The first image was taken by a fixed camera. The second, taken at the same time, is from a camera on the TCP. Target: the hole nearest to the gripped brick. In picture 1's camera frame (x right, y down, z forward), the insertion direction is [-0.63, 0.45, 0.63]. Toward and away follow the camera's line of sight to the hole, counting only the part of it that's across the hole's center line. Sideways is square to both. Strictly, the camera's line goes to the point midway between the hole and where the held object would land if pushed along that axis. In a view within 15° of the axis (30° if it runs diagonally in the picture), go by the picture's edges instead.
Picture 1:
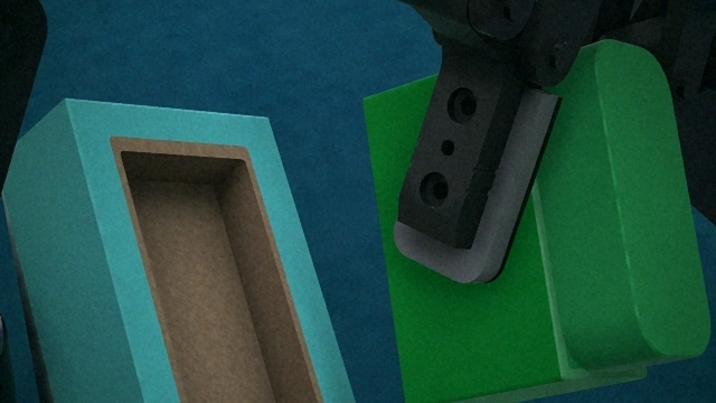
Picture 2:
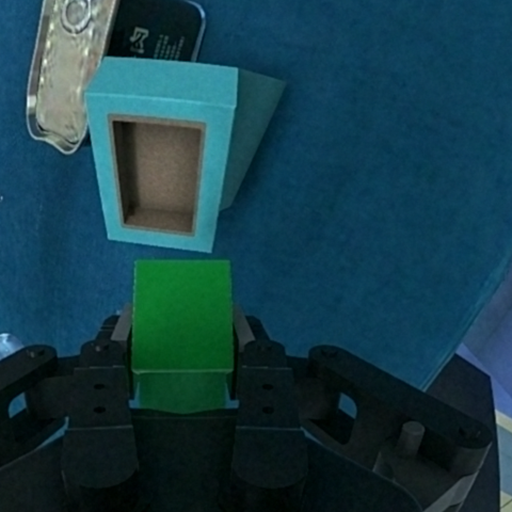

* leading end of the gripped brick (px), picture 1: (429, 254)
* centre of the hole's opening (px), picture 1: (223, 292)
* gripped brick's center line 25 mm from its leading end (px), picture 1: (534, 228)
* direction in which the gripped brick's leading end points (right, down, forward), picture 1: [-0.77, 0.22, 0.59]
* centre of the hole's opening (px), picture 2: (156, 183)
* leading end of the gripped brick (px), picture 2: (182, 285)
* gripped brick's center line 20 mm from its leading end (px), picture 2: (182, 335)
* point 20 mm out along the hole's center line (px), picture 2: (148, 218)
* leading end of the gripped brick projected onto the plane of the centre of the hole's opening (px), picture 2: (194, 204)
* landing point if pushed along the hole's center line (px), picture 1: (298, 339)
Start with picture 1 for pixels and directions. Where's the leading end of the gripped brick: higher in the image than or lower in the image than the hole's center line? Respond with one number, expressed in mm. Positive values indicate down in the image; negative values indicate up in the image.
17.3
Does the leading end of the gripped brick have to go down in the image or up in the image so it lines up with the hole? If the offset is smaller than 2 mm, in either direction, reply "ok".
up
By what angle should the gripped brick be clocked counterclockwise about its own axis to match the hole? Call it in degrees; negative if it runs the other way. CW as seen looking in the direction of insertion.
-1
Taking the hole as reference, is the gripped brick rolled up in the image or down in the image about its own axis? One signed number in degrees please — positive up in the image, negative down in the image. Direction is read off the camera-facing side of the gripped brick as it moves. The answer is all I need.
-1
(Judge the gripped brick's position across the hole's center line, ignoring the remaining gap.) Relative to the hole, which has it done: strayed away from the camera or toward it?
away
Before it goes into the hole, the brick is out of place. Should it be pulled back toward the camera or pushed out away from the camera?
Pulled back
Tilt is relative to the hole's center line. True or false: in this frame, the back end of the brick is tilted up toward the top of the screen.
False
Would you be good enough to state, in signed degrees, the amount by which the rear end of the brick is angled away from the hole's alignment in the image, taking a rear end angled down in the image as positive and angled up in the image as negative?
+15°
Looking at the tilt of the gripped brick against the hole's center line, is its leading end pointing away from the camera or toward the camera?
toward
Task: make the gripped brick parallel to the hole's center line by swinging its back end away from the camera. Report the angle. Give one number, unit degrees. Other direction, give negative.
-2
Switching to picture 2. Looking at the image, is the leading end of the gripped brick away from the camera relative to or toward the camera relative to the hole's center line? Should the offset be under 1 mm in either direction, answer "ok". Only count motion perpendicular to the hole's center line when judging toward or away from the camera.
away
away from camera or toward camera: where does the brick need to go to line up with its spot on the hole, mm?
toward camera, 9.2 mm
